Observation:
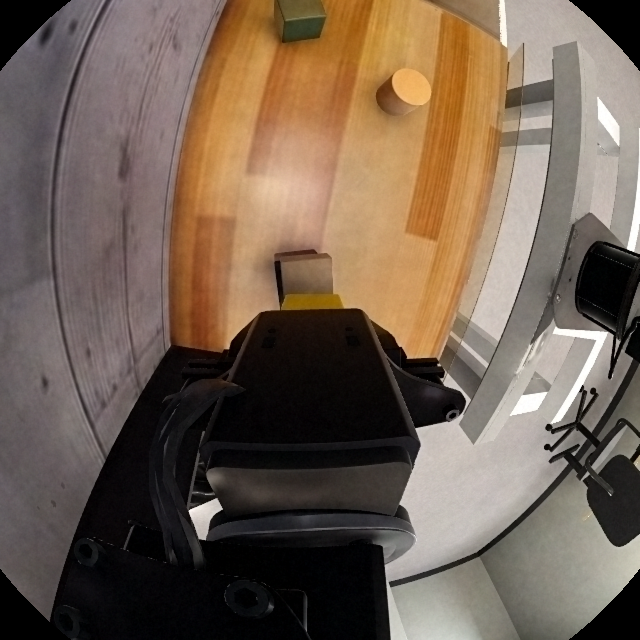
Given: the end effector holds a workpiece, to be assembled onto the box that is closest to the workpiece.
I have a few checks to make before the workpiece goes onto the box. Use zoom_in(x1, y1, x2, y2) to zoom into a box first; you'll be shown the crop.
zoom_in(200, 190, 410, 400)
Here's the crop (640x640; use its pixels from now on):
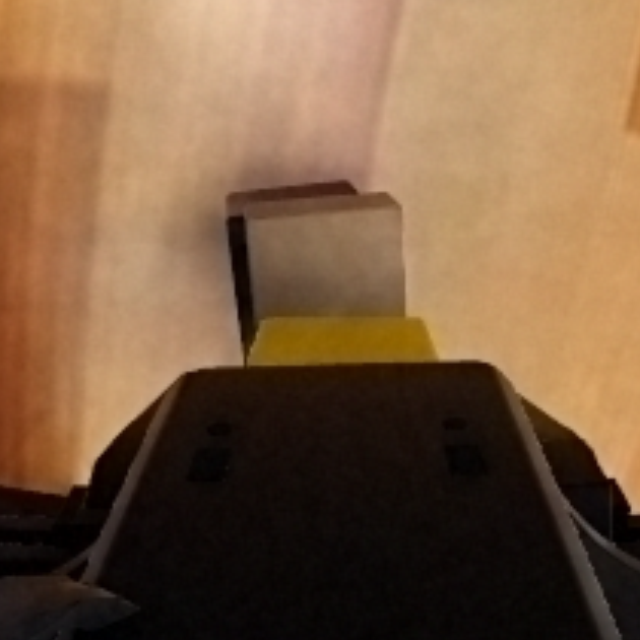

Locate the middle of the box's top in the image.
(334, 366)

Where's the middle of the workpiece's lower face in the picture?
(343, 398)

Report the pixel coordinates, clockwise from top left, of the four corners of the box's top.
(243, 218), (403, 205), (412, 493), (273, 510)

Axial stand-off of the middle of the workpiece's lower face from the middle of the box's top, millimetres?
14.8 mm

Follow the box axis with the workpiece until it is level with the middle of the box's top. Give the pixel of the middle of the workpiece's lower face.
(333, 367)

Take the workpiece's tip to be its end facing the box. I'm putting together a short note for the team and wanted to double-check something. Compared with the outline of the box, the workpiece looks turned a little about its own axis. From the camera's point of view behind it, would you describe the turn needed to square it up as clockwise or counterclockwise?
Counterclockwise

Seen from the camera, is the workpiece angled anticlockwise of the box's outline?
No

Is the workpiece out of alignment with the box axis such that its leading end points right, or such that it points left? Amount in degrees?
right, 5 deg

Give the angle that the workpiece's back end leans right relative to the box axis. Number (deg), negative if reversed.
-5

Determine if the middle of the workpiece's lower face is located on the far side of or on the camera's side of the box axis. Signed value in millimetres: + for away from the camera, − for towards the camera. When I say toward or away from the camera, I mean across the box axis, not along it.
+0.1

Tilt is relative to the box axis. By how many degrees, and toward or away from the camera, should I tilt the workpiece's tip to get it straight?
7 degrees, toward the camera.

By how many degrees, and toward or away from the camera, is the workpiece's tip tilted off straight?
7 degrees, away from the camera.

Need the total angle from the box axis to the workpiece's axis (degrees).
9 deg
